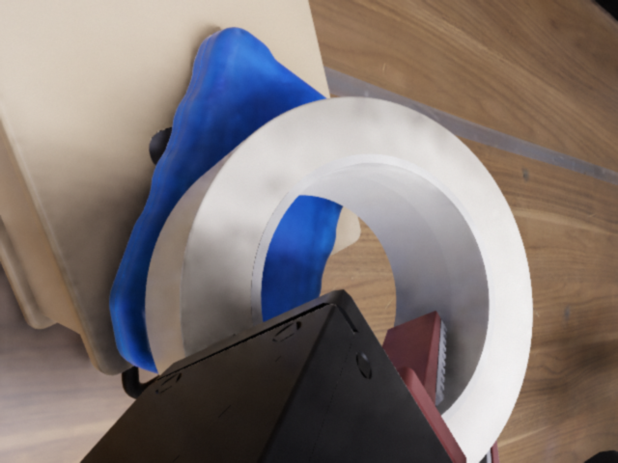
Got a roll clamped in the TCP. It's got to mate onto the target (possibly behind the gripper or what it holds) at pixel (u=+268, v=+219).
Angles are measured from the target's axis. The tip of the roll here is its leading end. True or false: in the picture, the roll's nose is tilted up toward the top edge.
False

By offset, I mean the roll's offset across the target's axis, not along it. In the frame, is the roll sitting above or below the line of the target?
Below

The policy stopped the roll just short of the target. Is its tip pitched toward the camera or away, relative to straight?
Its tip is pitched away from the camera.
